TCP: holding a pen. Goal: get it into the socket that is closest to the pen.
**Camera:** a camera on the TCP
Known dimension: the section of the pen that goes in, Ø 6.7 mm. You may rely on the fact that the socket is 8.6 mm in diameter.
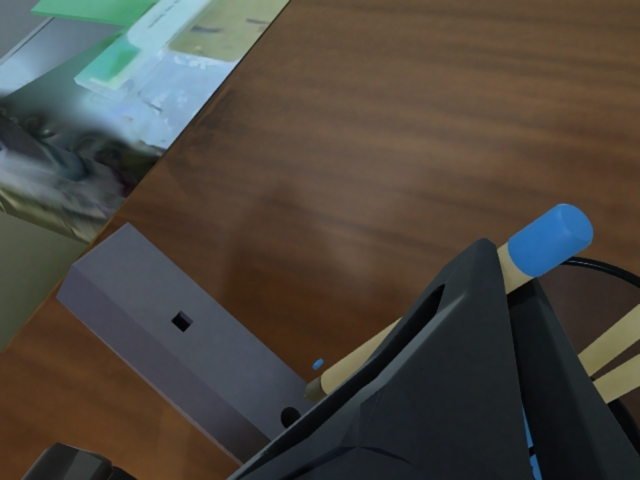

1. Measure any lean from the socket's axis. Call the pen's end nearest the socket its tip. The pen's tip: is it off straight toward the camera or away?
Away, by 5.5°.

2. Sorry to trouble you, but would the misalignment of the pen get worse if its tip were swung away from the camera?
Yes

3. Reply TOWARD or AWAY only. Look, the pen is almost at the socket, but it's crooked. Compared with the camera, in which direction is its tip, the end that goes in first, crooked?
AWAY

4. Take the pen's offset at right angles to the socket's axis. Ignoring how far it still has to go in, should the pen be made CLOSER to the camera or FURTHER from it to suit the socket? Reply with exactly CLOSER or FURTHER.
FURTHER

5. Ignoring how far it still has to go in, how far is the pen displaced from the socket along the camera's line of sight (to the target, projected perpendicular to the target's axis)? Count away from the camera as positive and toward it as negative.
-4.1 mm

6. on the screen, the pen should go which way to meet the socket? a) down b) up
a
